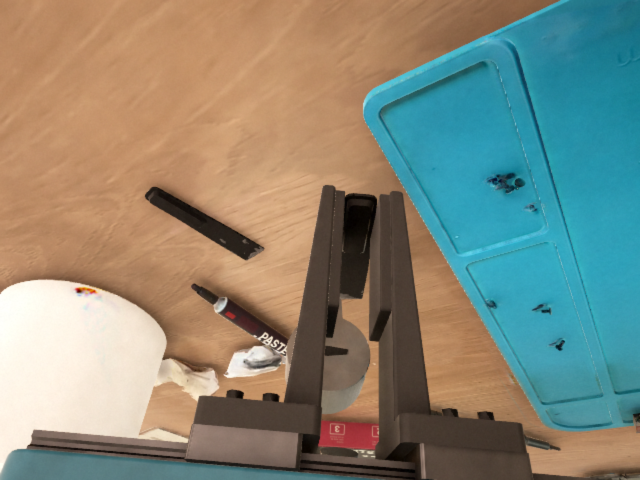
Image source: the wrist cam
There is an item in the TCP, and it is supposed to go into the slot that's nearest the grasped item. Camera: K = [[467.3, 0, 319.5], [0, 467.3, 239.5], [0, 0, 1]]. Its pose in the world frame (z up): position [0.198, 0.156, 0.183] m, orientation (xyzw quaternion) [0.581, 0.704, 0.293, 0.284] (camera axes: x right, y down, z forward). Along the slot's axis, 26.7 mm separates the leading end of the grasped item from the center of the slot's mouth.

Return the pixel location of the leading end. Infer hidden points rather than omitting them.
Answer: x=343, y=299
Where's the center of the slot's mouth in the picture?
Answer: x=328, y=350
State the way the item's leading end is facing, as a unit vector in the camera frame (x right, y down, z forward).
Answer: [-0.06, 0.63, 0.78]
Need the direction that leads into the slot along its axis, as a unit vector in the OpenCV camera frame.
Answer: [-0.07, 0.66, 0.75]
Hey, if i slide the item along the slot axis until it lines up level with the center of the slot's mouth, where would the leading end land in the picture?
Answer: x=337, y=332
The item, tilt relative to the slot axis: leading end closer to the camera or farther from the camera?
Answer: farther
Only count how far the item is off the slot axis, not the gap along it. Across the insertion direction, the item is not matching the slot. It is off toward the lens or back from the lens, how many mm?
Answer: Back from the lens, 10 mm.
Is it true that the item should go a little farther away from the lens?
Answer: No
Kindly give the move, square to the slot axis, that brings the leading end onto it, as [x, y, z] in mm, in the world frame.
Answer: [0.3, -3.4, 9.8]
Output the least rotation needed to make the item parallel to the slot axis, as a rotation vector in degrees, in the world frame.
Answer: [0, -3, -1]
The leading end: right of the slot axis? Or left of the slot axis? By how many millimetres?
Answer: 2 mm right
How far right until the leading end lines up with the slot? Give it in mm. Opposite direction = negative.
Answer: -2
